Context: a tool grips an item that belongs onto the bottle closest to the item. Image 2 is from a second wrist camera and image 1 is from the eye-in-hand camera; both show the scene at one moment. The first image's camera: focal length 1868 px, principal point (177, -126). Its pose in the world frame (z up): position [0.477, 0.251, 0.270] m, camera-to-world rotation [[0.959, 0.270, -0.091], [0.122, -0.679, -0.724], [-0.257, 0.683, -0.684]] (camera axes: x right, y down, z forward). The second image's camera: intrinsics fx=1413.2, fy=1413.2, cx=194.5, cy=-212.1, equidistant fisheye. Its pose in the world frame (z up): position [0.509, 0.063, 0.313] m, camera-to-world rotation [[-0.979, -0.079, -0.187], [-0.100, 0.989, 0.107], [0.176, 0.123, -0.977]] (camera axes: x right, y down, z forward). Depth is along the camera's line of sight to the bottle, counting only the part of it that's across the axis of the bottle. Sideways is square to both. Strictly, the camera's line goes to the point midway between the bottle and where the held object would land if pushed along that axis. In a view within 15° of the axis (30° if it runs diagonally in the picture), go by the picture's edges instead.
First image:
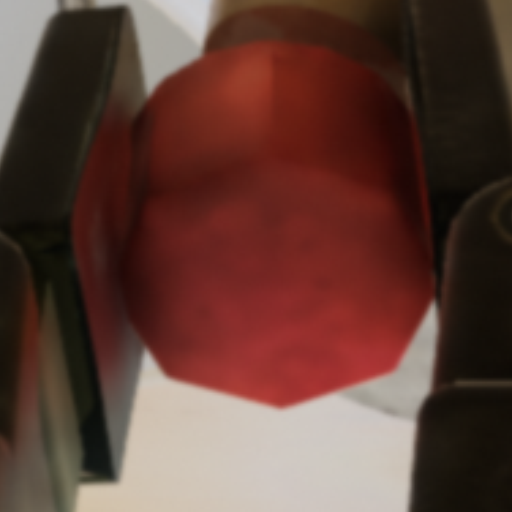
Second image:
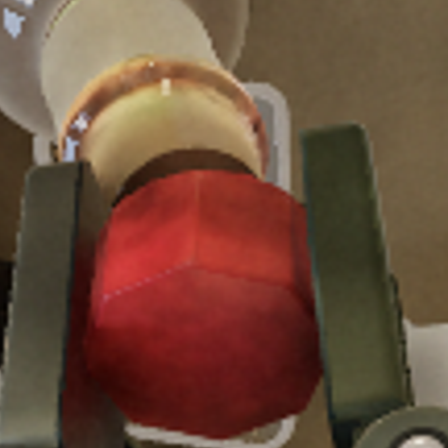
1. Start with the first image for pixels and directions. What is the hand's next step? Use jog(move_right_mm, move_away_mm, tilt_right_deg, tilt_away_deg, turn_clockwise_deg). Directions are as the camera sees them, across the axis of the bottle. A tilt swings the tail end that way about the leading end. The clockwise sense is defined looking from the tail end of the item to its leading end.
jog(0.5, 0.2, -10, 16, 0)
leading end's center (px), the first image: (274, 165)
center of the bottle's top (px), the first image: (305, 78)
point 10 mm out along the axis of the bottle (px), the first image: (279, 172)
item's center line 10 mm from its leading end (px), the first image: (274, 248)
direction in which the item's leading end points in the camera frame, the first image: [0.04, -0.50, 0.86]
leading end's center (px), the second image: (210, 261)
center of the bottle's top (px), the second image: (190, 221)
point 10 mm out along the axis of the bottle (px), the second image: (206, 260)
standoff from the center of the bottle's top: 9.6 mm
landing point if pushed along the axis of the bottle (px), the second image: (194, 224)
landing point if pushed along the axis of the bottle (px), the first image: (299, 75)
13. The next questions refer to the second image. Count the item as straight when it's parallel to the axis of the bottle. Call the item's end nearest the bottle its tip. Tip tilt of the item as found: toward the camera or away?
As found, the tip is tilted 10° toward the camera.
